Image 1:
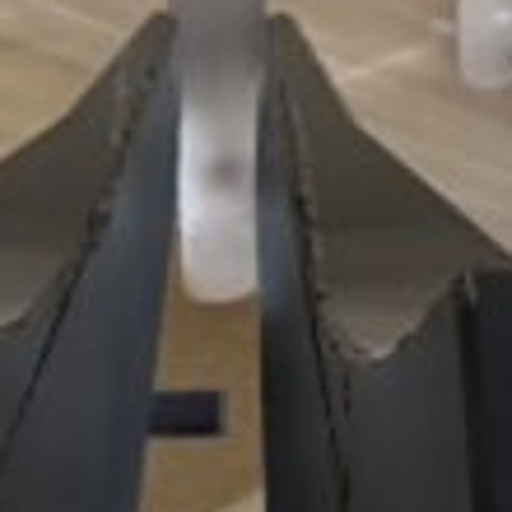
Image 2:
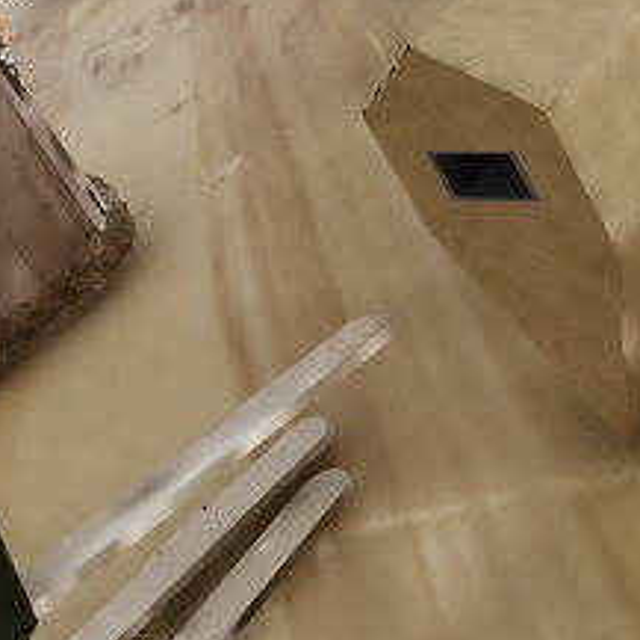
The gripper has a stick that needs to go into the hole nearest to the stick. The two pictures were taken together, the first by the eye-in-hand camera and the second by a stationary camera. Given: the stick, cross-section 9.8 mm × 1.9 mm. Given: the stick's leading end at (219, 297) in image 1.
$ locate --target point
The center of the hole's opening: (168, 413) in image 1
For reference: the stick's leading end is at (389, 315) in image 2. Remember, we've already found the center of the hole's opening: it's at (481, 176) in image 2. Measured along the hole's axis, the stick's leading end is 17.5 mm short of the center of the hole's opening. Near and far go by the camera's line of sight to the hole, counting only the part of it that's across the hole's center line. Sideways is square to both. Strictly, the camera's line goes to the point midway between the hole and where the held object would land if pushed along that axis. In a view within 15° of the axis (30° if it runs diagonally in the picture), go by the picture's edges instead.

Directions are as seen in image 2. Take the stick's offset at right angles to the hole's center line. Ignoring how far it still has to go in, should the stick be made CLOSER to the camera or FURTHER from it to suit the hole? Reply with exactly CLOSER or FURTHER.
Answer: CLOSER
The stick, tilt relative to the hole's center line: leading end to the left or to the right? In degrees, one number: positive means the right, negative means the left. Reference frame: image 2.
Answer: 8
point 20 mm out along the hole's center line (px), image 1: (152, 347)
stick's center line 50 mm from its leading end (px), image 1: (218, 109)
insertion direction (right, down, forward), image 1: [0.09, 0.72, 0.69]
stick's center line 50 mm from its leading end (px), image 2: (61, 570)
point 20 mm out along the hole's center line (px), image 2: (386, 275)
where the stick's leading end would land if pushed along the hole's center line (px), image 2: (469, 231)
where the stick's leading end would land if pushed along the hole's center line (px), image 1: (228, 357)
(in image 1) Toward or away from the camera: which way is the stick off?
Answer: Away from the camera
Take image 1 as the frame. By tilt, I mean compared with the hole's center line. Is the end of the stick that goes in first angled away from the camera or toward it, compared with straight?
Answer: away
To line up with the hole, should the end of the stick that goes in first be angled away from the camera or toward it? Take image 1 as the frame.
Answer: toward
